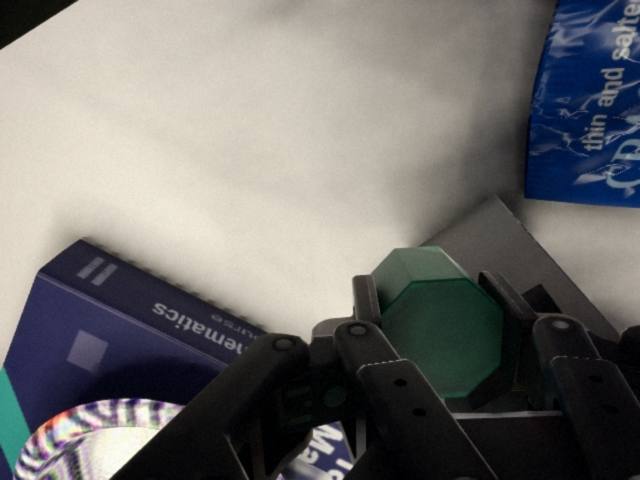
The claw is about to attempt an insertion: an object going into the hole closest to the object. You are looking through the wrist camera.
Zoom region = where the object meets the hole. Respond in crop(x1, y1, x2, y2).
crop(310, 180, 610, 480)
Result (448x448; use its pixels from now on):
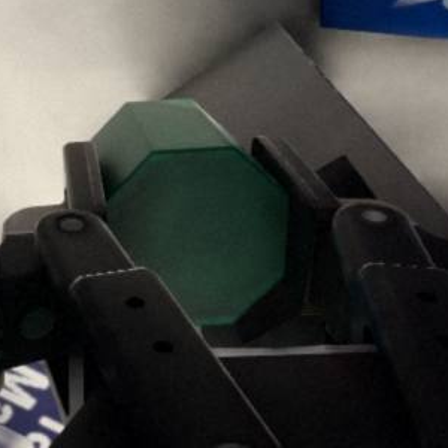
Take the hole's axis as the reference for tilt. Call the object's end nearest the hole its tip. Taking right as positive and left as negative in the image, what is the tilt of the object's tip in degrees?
10°
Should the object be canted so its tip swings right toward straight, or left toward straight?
Left
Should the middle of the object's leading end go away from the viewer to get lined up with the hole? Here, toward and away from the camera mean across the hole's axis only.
Yes
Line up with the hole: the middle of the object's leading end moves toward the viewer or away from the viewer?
Away
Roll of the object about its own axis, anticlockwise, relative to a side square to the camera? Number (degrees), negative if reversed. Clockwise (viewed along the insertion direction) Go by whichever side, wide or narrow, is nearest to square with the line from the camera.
-9
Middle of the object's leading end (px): [235, 254]
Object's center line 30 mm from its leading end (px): [136, 169]
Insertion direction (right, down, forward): [0.63, 0.74, 0.25]
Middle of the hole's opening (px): [297, 241]
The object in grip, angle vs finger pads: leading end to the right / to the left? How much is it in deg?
Right, 47°
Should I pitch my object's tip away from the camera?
Yes.
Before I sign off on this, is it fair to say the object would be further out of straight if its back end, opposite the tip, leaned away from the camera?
Yes
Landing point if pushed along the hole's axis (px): [258, 283]
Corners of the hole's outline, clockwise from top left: [208, 235], [344, 153], [418, 250], [242, 346]
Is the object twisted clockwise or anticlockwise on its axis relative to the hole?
Anticlockwise
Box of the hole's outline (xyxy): [208, 153, 418, 346]
